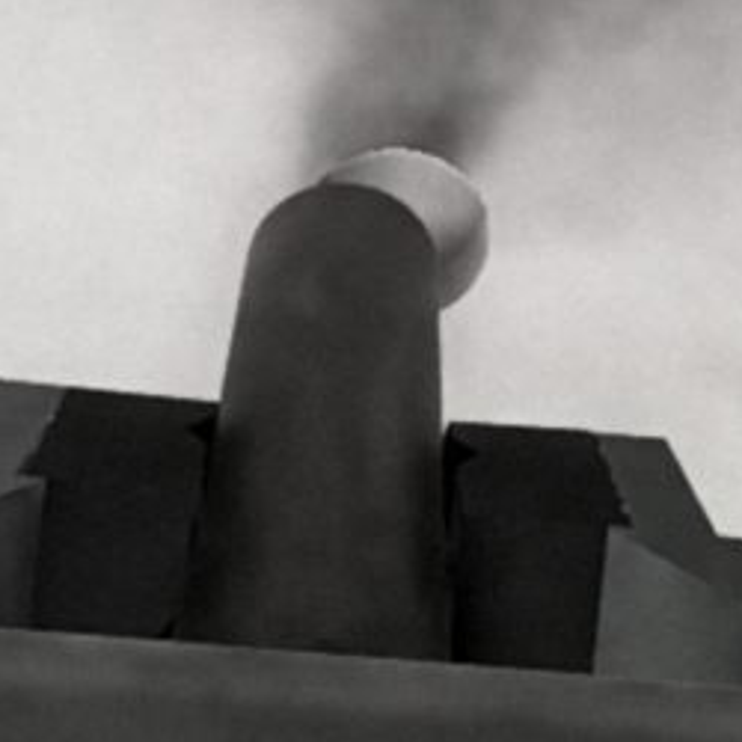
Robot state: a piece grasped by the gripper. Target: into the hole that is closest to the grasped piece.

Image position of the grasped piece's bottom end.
[342, 265]

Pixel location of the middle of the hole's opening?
[395, 237]

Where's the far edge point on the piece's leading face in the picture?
[337, 348]

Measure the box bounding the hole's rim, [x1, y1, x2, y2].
[300, 150, 490, 321]

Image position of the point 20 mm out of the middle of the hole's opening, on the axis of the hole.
[390, 367]

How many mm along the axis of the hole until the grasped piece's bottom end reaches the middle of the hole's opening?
10 mm

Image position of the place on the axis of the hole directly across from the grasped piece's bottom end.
[392, 296]

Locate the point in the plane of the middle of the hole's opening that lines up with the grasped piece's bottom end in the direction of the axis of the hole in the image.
[348, 208]

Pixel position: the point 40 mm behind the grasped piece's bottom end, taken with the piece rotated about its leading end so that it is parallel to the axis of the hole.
[306, 624]

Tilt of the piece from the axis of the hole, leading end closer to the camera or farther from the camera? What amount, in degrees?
closer, 1°

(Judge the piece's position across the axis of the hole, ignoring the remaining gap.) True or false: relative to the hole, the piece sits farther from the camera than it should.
False

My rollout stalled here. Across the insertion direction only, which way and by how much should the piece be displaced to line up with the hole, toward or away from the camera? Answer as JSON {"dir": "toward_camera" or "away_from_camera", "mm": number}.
{"dir": "away_from_camera", "mm": 3}
